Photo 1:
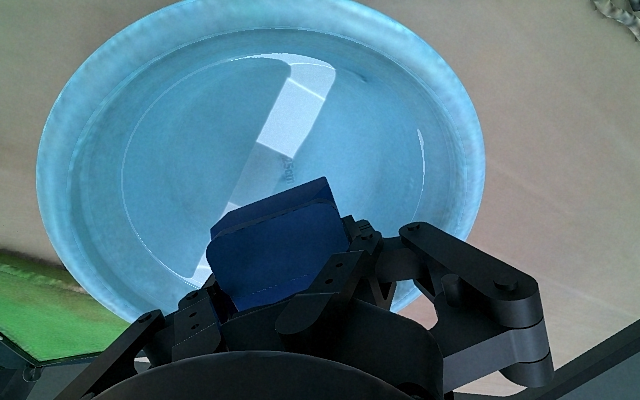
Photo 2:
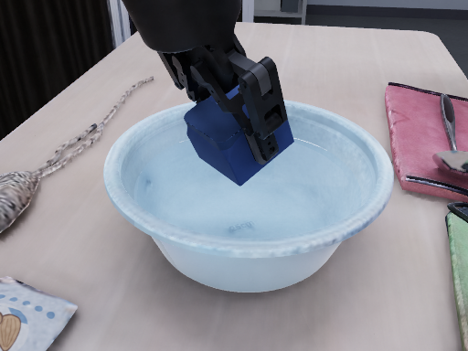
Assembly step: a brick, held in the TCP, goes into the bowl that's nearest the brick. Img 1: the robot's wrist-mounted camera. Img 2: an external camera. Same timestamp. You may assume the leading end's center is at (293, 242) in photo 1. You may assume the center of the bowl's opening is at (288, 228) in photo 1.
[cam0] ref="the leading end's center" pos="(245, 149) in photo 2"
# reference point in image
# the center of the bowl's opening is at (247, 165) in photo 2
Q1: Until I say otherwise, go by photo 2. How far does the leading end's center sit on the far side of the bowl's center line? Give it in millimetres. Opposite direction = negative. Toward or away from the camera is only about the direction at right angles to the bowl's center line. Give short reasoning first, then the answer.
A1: Photo 2: leading end at (245, 149), bowl at (247, 165)
Photo 1: leading end at (293, 242), bowl at (288, 228)
Let g be the gap along the axis, d the offset away from photo 2's camera, and s the offset to the right in photo 2
s ≈ -2.4 mm
In photo 2 it looks 14.4 mm out along the axis: 0.85 g + 0.53 d = 14.4
In photo 1 it looks 2.1 mm across the axis (right is positive): 0.91 d - 0.41 s = 2.1
Solving: g = 16.2 mm, d = 1.2 mm
Answer: 1.2
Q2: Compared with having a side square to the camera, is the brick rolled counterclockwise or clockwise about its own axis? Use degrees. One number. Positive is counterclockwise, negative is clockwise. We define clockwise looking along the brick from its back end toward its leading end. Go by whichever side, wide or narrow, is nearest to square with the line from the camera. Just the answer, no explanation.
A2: 25
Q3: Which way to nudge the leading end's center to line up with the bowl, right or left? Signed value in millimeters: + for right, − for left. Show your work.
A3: Leading end at (245, 149), bowl at (247, 165)
Gap along the axis ≈ 16.3 mm
Pushed straight in, it lands at (245, 164)
Its miss has a component of 2.6 px left
Scale that way ≈ 1.07 px/mm
Offset = 2.6 / 1.07 = 2.4 mm
Answer: 2.4
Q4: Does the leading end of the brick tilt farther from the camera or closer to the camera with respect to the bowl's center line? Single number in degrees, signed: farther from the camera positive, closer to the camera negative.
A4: 15
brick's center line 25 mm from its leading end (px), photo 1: (291, 259)
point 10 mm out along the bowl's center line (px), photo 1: (289, 238)
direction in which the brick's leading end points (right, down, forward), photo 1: [-0.04, -0.22, 0.98]
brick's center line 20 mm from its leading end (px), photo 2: (238, 134)
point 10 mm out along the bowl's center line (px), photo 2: (247, 156)
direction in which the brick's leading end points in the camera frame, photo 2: [0.30, 0.64, 0.71]
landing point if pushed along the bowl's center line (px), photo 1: (291, 226)
